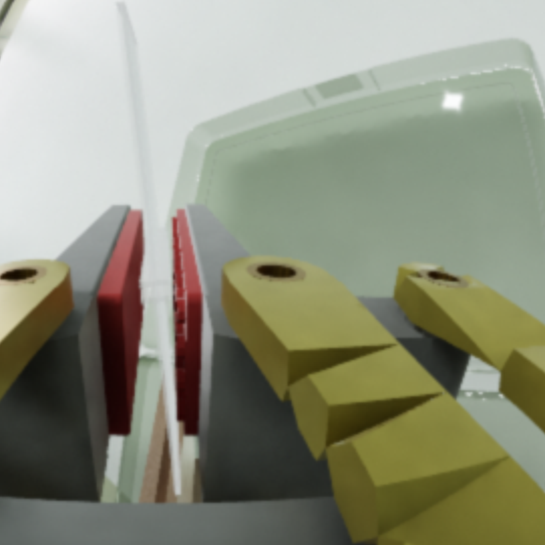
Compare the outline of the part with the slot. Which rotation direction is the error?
Counterclockwise
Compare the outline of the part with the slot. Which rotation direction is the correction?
Clockwise
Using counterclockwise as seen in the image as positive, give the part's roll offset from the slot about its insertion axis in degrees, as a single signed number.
5
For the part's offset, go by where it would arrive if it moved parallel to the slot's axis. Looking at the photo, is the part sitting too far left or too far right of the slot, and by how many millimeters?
Too far right, 2.8 mm
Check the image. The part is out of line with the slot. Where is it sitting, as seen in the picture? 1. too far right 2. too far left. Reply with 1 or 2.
1
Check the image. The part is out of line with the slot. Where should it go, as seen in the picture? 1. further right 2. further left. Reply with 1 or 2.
2
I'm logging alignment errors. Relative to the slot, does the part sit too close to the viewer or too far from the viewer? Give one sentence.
It sits too far from the viewer.
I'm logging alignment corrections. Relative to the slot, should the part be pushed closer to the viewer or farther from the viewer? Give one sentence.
It should be pushed closer to the viewer.
